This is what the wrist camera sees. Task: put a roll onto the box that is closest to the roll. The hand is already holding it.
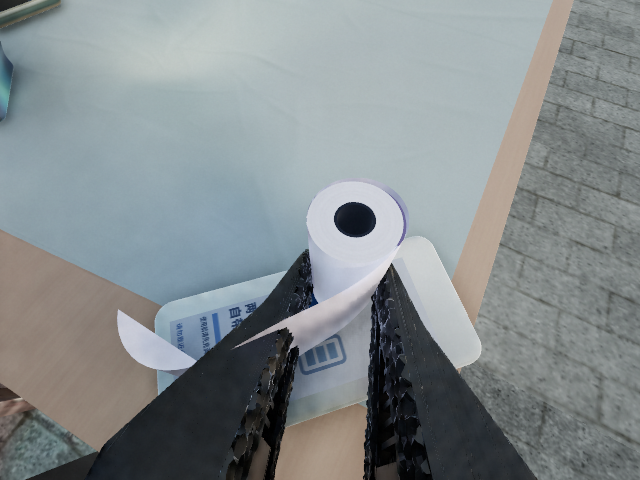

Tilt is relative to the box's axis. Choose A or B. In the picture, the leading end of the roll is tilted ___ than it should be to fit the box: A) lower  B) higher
A
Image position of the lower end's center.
[300, 323]
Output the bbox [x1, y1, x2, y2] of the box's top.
[153, 232, 488, 468]
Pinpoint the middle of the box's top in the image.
[316, 330]
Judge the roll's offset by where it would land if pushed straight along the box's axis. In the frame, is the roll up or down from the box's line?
It's up from the line in the frame.
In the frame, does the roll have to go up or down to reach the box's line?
It has to go down in the frame.
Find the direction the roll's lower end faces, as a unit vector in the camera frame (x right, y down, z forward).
[0.01, 0.47, 0.88]
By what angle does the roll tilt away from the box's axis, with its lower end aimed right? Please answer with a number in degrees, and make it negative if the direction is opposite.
1
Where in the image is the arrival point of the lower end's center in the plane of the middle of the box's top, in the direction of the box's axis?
[301, 326]
